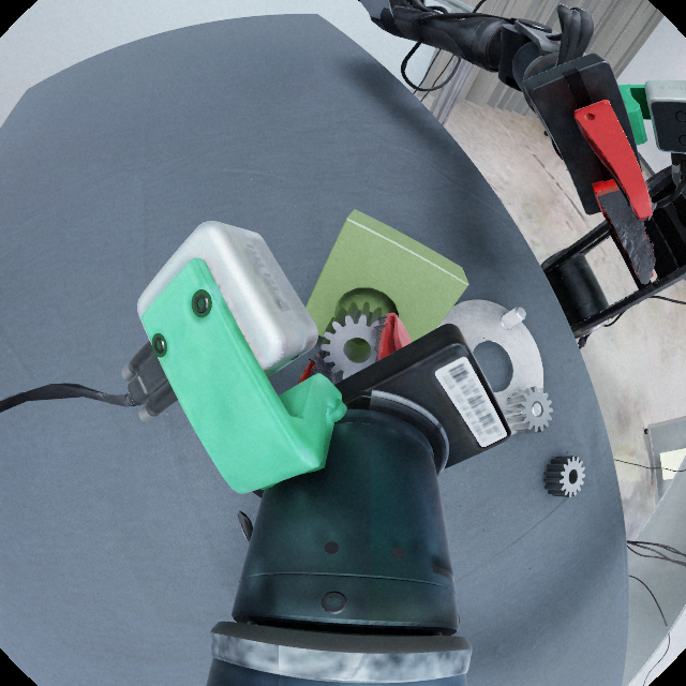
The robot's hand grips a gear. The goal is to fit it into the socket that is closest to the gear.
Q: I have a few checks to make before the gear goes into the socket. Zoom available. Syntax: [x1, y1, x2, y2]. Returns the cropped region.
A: [290, 260, 420, 390]
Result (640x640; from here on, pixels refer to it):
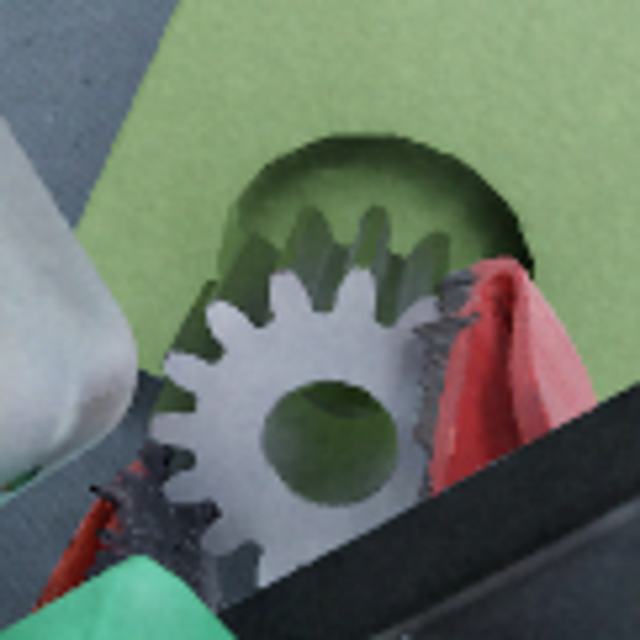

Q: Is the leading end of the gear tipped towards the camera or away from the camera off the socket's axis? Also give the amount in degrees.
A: 12° away

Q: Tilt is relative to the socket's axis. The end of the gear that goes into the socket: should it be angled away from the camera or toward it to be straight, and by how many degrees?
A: Toward the camera, 12°

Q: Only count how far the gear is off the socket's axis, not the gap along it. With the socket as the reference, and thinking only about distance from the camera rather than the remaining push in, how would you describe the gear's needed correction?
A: Closer to the camera

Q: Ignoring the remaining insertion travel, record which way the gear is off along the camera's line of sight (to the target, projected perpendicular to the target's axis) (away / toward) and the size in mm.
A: Away, 3.0 mm

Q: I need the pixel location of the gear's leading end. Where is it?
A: (350, 362)

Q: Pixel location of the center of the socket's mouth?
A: (374, 278)

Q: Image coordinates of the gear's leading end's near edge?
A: (389, 207)

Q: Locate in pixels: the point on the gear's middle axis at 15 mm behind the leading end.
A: (339, 408)

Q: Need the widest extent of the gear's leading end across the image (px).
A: 329

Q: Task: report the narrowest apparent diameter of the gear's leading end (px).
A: 304

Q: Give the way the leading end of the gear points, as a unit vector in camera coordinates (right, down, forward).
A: [0.15, -0.39, 0.91]

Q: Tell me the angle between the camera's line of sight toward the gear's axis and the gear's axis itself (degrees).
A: 22

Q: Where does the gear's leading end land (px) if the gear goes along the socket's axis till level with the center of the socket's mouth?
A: (367, 296)
